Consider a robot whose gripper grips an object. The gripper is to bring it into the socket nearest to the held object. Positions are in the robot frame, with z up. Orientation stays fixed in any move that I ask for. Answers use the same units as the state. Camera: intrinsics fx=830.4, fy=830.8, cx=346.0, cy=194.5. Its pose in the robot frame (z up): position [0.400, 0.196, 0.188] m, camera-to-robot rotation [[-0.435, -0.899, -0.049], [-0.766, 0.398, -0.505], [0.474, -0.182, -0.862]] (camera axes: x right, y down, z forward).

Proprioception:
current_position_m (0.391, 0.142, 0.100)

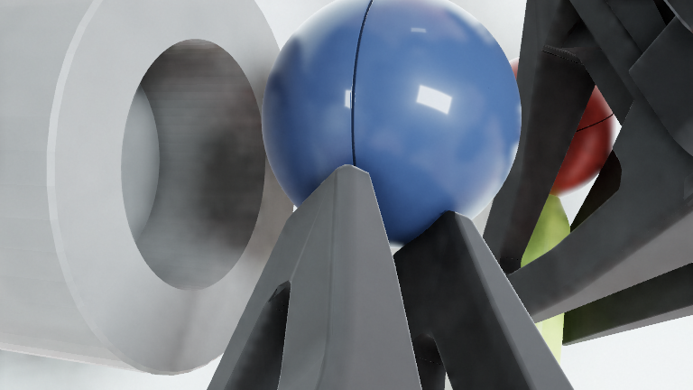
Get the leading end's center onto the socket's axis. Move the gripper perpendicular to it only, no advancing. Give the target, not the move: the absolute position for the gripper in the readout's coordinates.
(0.386, 0.148, 0.101)
